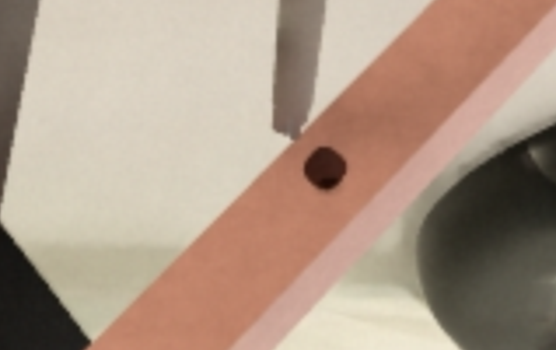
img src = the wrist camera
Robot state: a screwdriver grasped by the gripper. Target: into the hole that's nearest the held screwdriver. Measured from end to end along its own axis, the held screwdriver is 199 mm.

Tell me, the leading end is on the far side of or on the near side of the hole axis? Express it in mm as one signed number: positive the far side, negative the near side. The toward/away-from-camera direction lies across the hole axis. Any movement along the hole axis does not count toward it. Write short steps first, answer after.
Leading end at (289, 133), hole at (325, 168)
Gap along the axis ≈ 6.3 mm
Pushed straight in, it lands at (292, 146)
Its miss has a component of 28.1 px to the far side
Scale that way ≈ 6.6 px/mm
Offset = 28.1 / 6.6 = 4.3 mm
So: 4.3
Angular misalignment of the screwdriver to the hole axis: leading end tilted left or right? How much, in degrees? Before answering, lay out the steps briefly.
Leading end at (289, 133)
30 mm back along its center line: (296, 66)
If it were straight, that would be at (272, 59)
The difference has a component of 21.9 px right
At about 7.51 px/mm, that's 21.9 / 7.51 = 2.9 mm
Its rear end leans asin(2.9 / 30) = 6° that way, so its leading end points left
So: Left, 6°
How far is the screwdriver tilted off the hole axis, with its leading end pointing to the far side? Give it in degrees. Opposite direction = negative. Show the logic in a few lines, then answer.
If it were straight, the screwdriver would be seen about 19° from end-on
It's seen about 17° from end-on
Its rear end leans 19 - 17 = 2° to the near side, so its leading end points to the far side
So: 2
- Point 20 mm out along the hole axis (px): (317, 124)
